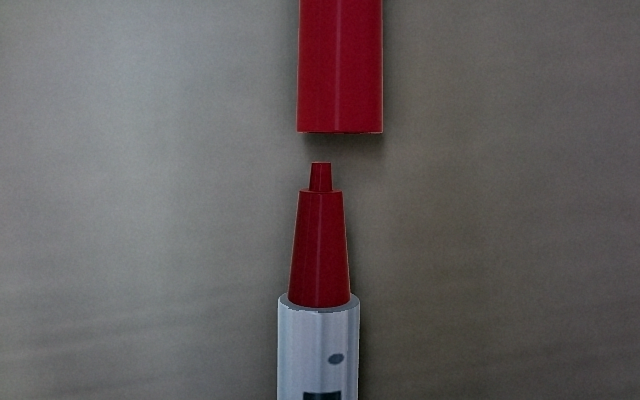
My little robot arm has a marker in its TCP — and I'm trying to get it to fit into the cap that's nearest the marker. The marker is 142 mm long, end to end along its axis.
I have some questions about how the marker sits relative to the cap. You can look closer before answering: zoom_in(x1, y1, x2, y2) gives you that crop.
zoom_in(180, 90, 440, 350)
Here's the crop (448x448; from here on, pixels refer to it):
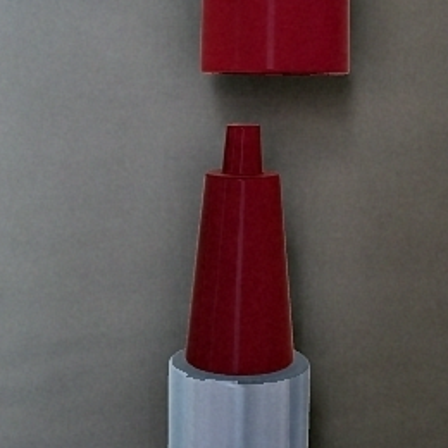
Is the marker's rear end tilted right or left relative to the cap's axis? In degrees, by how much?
left, 1°
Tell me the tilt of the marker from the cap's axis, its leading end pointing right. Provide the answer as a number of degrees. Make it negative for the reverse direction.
1
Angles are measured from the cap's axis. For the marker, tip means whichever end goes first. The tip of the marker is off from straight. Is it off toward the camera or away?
toward
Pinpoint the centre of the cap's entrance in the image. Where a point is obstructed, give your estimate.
[274, 73]
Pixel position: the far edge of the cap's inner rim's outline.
[273, 74]
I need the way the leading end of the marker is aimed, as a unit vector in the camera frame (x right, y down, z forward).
[0.02, -0.99, -0.15]
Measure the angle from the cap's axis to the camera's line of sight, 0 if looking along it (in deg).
89°
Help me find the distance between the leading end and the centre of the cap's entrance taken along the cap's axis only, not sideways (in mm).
5.5 mm
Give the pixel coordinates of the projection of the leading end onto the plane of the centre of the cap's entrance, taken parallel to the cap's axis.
[243, 72]
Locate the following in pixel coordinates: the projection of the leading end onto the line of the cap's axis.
[274, 123]
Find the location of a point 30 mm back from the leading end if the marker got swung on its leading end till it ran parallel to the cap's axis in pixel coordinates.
[241, 403]
